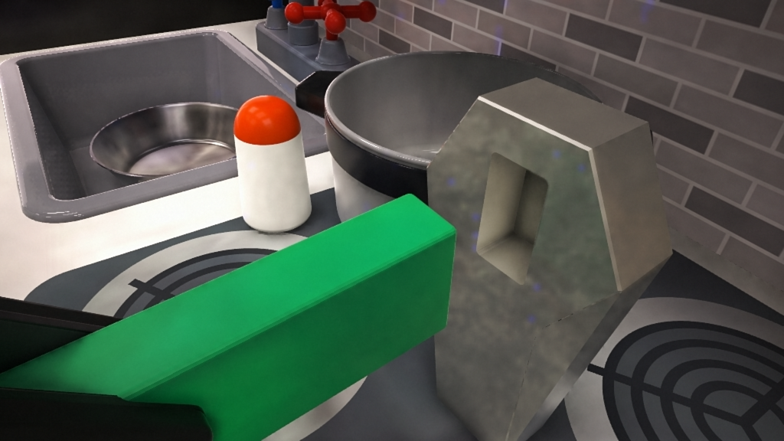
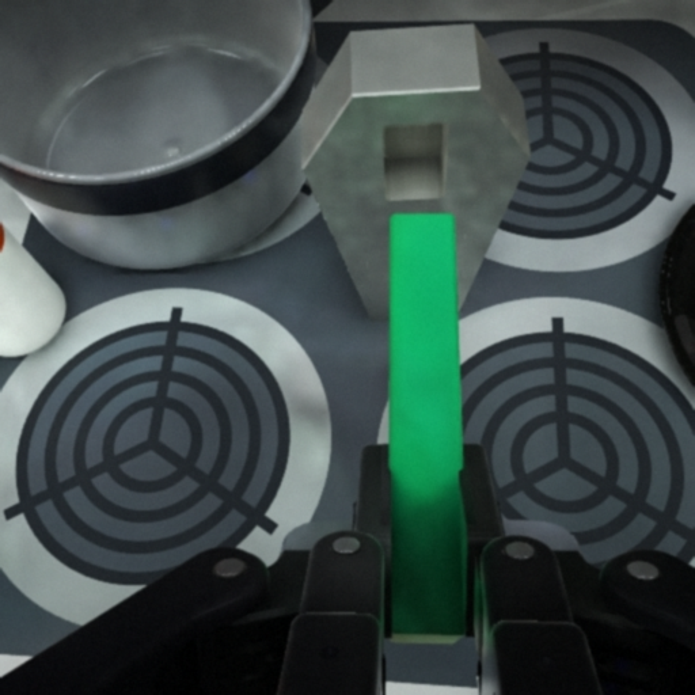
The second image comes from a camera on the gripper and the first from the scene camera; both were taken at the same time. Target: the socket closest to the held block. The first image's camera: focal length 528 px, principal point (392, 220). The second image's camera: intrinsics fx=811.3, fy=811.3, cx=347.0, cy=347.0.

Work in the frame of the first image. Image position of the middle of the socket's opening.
(508, 220)
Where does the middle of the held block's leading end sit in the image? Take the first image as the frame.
(430, 261)
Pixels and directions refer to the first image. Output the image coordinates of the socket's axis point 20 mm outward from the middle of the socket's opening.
(444, 253)
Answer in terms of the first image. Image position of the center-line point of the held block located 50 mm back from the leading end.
(195, 386)
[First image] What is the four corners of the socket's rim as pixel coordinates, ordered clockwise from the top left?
(492, 150), (549, 181), (523, 287), (475, 252)
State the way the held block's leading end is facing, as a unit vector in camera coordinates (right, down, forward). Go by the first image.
[0.81, -0.37, 0.46]
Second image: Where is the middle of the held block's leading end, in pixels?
(420, 243)
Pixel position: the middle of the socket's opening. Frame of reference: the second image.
(415, 164)
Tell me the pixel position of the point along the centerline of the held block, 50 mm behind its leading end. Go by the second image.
(422, 444)
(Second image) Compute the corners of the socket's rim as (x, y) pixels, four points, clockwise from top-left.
(382, 125), (449, 121), (444, 198), (385, 201)
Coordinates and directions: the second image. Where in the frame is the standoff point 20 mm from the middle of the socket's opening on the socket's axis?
(419, 229)
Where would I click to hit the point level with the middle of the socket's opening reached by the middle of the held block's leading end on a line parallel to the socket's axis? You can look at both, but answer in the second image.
(415, 164)
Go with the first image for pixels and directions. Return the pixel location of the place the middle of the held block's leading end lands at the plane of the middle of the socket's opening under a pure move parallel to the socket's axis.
(508, 221)
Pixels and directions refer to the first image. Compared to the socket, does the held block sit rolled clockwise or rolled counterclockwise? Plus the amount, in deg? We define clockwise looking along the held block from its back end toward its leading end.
clockwise, 1°
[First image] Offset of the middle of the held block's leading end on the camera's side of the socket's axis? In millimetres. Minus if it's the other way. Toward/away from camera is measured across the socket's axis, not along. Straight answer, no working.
-0.1
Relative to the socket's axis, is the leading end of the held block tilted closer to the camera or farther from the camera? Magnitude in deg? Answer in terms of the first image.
closer, 4°
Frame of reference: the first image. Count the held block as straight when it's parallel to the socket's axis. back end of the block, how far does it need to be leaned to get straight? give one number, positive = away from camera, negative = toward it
-4°
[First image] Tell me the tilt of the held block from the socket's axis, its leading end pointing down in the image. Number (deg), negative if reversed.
0
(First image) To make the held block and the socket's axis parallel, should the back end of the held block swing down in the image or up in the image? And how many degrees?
0°
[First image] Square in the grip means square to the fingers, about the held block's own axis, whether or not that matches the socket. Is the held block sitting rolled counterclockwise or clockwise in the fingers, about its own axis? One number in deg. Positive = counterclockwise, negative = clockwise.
-2
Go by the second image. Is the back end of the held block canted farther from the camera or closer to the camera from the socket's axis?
farther
